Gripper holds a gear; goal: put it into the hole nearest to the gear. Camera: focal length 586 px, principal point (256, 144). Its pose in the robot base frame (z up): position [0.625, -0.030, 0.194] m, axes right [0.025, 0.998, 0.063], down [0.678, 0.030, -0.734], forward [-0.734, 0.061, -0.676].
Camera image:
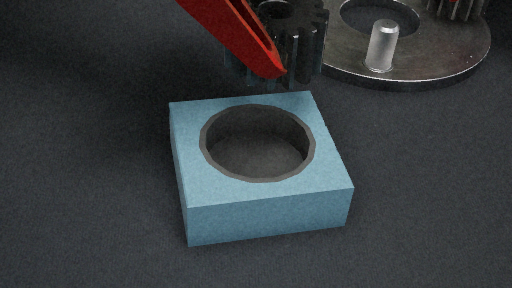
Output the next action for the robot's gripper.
Shift the gear 3 mm left and 23 mm towards the camera. Then push it straight in.

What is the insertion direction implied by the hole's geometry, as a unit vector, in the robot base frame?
[0.00, 0.00, -1.00]

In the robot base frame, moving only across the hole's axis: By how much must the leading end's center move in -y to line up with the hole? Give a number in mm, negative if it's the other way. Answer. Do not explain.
6

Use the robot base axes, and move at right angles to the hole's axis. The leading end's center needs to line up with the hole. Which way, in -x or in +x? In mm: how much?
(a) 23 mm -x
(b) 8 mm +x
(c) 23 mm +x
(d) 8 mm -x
c

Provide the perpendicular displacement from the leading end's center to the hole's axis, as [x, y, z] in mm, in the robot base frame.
[22.6, -5.6, 0.0]

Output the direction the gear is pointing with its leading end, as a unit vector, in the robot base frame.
[0.02, 0.02, -1.00]

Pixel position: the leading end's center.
(272, 61)

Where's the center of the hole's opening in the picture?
(257, 140)

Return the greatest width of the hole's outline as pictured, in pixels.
104

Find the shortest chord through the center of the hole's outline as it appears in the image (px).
70

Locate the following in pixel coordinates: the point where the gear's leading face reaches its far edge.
(275, 35)

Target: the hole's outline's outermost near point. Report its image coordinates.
(253, 178)

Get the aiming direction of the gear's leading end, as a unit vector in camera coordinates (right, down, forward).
[-0.05, 0.74, 0.67]

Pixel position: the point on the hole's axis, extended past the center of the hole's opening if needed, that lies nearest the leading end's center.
(261, 93)

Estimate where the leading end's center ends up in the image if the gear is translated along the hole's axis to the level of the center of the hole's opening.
(268, 107)

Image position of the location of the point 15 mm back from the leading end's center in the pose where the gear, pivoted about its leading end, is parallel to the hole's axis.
(275, 31)

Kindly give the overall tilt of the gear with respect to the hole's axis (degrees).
1
